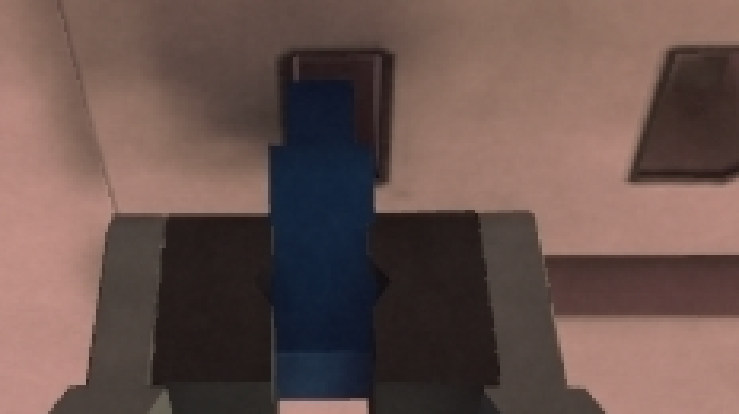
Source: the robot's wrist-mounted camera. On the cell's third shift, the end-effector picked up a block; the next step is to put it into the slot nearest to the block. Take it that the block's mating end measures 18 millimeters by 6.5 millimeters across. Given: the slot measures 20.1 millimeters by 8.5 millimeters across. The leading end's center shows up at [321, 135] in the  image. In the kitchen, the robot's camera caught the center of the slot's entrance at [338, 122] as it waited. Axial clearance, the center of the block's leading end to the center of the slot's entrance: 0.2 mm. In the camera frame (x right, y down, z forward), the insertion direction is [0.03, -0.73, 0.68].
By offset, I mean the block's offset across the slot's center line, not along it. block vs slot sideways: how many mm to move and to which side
1.7 mm, right
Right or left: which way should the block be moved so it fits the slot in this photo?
right
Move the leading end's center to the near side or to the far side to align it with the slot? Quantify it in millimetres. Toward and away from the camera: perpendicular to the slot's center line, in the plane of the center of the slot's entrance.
Near side, 1.8 mm
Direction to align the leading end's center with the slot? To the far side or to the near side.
Near side
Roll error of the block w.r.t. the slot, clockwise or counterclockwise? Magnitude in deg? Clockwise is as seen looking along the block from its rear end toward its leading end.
Counterclockwise, 1 deg
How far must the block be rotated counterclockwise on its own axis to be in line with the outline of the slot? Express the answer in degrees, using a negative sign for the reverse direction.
-1
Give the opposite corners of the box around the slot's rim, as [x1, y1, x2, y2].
[291, 56, 383, 180]
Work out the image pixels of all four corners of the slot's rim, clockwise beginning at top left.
[291, 57], [383, 56], [378, 179], [298, 180]
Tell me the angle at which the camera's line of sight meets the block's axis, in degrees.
54 deg
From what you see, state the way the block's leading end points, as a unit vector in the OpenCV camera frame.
[0.02, -0.74, 0.67]
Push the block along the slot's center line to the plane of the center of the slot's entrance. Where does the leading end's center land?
[321, 133]
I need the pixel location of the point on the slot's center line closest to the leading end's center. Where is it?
[338, 124]
